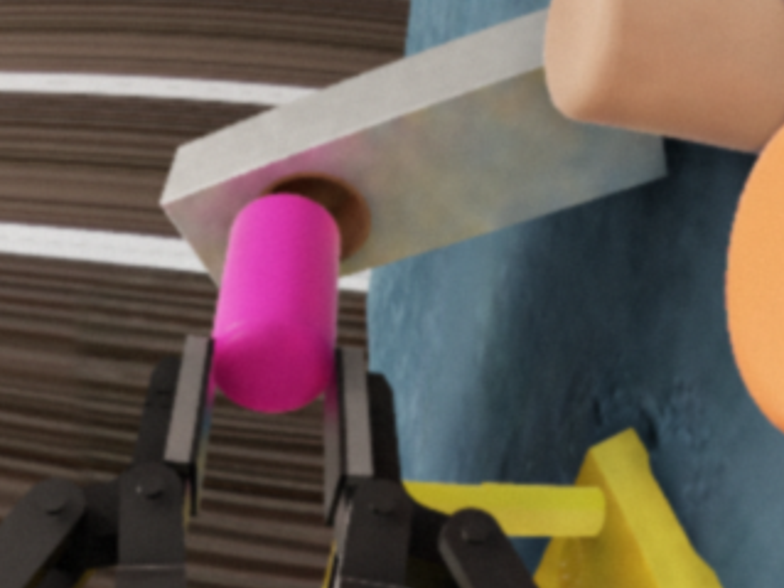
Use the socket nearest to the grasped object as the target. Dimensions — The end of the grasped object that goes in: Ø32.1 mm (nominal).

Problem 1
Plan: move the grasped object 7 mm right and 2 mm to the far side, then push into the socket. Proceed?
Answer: No. Swing the grasped object's tail end 4.0 deg to the far side, pivoting on its leading end. Then make that move, and slide it straight in.
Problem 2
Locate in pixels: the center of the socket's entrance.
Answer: (310, 222)
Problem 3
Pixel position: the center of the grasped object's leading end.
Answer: (285, 240)
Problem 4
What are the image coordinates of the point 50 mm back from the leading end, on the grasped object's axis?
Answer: (275, 362)
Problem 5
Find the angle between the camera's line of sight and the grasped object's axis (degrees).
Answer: 34.8 deg
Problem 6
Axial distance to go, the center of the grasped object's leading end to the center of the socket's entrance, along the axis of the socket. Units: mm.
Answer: 11 mm
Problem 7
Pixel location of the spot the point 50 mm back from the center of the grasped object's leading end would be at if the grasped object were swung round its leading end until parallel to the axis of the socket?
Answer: (271, 371)
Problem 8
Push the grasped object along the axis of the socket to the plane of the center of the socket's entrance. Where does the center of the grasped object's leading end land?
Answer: (287, 216)
